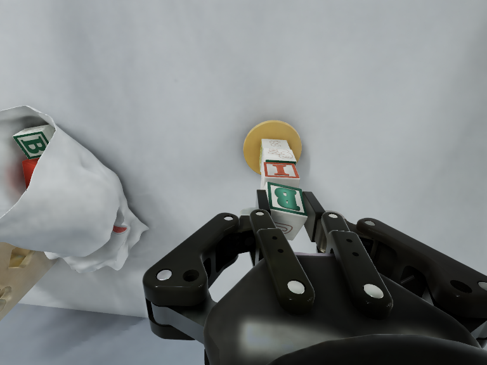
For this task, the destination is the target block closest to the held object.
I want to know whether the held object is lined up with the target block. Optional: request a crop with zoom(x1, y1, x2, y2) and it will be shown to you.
zoom(220, 150, 320, 250)
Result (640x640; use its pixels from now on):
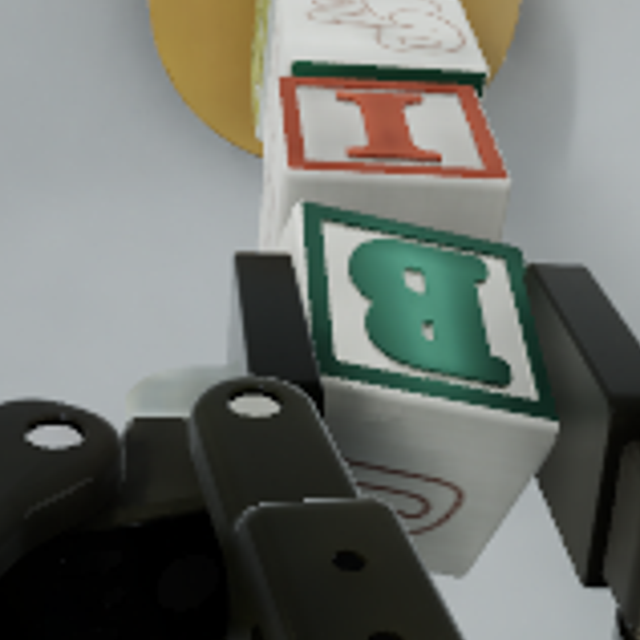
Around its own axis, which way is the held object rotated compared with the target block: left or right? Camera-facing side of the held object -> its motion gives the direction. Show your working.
Across its leading end, its midline runs from (260, 281) to (478, 326)
Matched to the target block, that would run from (255, 298) to (485, 309)
So it's rolled about 12° right
So: Right
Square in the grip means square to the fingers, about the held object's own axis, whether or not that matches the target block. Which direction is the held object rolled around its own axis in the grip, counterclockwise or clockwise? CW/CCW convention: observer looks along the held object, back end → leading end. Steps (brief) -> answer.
Across its leading end, its midline runs from (260, 281) to (478, 326)
Square in the fingers, that would run from (255, 299) to (485, 308)
So it's rolled about 13° clockwise
So: Clockwise
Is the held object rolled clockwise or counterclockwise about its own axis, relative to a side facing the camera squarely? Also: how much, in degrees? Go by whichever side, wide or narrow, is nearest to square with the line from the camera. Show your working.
Across its leading end, its midline runs from (260, 281) to (478, 326)
Square to the camera, that would run from (256, 316) to (487, 290)
So it's rolled about 25° clockwise
So: 25° clockwise
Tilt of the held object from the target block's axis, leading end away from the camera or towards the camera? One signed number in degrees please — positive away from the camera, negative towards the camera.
-10
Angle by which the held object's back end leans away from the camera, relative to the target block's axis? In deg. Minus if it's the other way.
10
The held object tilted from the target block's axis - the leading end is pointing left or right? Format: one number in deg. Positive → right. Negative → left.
2
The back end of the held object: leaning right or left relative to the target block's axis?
Left
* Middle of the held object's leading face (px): (370, 303)
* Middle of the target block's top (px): (384, 273)
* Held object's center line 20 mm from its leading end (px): (385, 419)
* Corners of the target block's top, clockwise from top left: (283, 169), (516, 180), (478, 370), (264, 359)
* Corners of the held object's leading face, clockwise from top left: (296, 194), (525, 244), (435, 400), (228, 358)
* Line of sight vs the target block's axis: 34°
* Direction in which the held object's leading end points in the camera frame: [0.03, -0.64, 0.77]
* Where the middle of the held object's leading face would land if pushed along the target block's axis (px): (365, 275)
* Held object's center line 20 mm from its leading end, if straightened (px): (388, 398)
